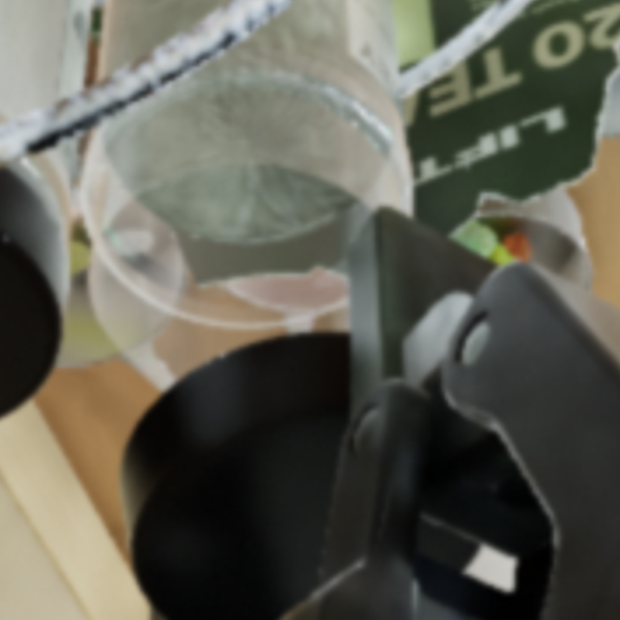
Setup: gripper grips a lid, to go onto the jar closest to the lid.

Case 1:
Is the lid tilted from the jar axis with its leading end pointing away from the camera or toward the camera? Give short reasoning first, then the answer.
Leading end at (297, 464)
10 mm back along its center line: (313, 524)
If it were straight, that would be at (299, 528)
The difference has a component of 2.2 px toward the camera
At about 5.14 px/mm, that's 2.2 / 5.14 = 0.4 mm
Its back end leans asin(0.4 / 10) = 2° that way, so its leading end points away from the camera
=> Away
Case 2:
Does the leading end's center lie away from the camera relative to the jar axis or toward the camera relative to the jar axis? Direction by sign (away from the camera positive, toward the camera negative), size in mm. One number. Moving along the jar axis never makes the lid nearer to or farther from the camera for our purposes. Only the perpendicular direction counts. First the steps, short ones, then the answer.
Leading end at (297, 464), jar at (247, 214)
Gap along the axis ≈ 33.2 mm
Pushed straight on, it lands at (293, 281)
Its miss has a component of 66.8 px away from the camera
Scale that way ≈ 5.62 px/mm
Offset = 66.8 / 5.62 = 11.9 mm
=> +11.9
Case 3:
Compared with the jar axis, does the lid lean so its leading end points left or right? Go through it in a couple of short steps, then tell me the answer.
Leading end at (297, 464)
10 mm back along its center line: (313, 524)
If it were straight, that would be at (299, 528)
The difference has a component of 13.8 px right
At about 8.33 px/mm, that's 13.8 / 8.33 = 1.7 mm
Its back end leans asin(1.7 / 10) = 10° that way, so its leading end points left
=> Left
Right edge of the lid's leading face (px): (471, 441)
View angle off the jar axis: 40 degrees
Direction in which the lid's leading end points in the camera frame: [-0.18, -0.74, 0.65]
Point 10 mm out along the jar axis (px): (247, 266)
